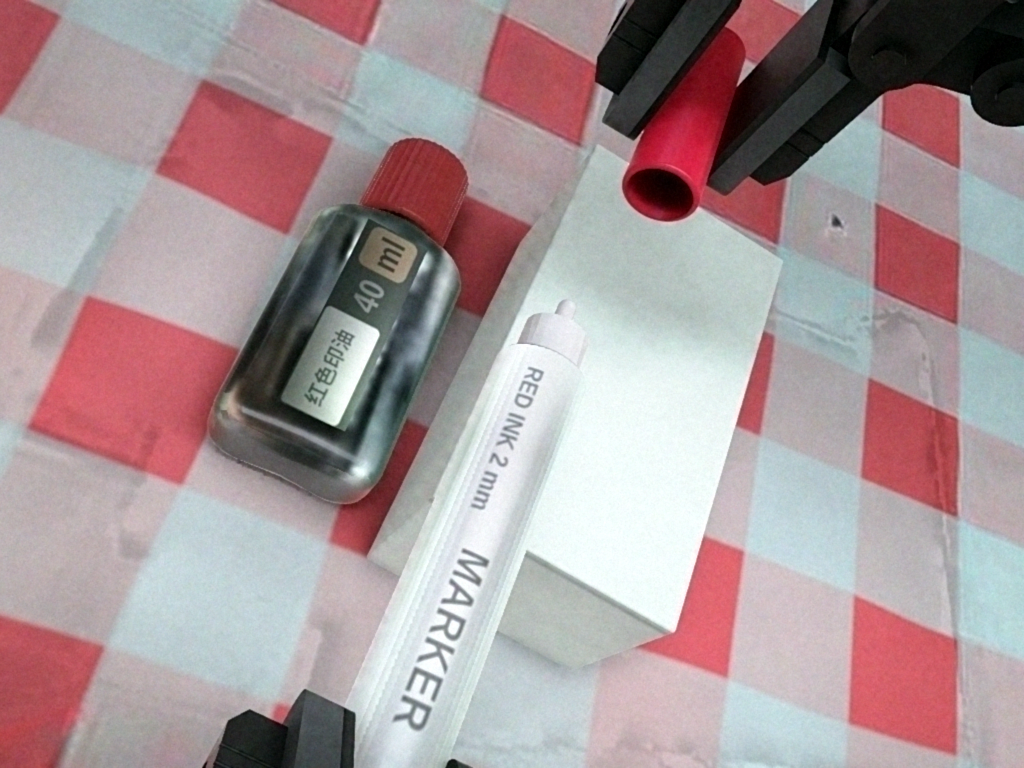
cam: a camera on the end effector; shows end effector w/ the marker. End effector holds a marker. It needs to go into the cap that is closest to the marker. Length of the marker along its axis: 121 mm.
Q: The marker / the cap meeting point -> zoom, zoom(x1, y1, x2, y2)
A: zoom(350, 50, 840, 540)
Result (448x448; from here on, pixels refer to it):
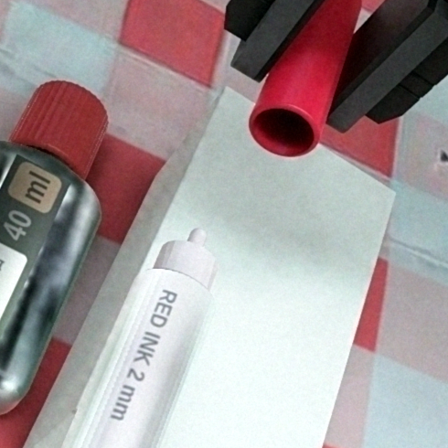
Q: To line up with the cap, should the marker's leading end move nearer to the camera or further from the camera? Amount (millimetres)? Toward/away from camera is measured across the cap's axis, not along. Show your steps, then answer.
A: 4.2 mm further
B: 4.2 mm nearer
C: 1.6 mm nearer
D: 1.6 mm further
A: Leading end at x=201, y=229, cap at x=283, y=132
Gap along the axis ≈ 27.1 mm
Pushed straight in, it lands at x=244, y=123
Its miss has a component of 5.9 px further from the camera
Scale that way ≈ 3.7 px/mm
Offset = 5.9 / 3.7 = 1.6 mm
Final answer: C
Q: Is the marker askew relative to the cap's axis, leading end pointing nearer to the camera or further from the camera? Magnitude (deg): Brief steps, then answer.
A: Leading end at x=201, y=229
30 mm back along its center line: x=144, y=370
If it were straight, that would be at x=143, y=369
The difference has a component of 1.0 px further from the camera
At about 2.9 px/mm, that's 1.0 / 2.9 = 0.3 mm
Its back end leans asin(0.3 / 30) = 1° that way, so its leading end points nearer to the camera
Final answer: 1° nearer
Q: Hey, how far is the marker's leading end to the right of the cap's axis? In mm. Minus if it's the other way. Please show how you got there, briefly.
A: Leading end at x=201, y=229, cap at x=283, y=132
Gap along the axis ≈ 27.1 mm
Pushed straight in, it lands at x=244, y=123
Its miss has a component of 38.7 px to the left
Scale that way ≈ 5.26 px/mm
Offset = 38.7 / 5.26 = 7.4 mm
Final answer: -7.4
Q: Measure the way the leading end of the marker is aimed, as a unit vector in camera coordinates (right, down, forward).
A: [0.33, -0.79, 0.51]
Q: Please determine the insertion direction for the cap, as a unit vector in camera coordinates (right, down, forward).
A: [0.34, -0.79, 0.52]
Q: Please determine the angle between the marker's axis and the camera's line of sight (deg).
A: 54
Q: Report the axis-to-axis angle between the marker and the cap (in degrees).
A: 1
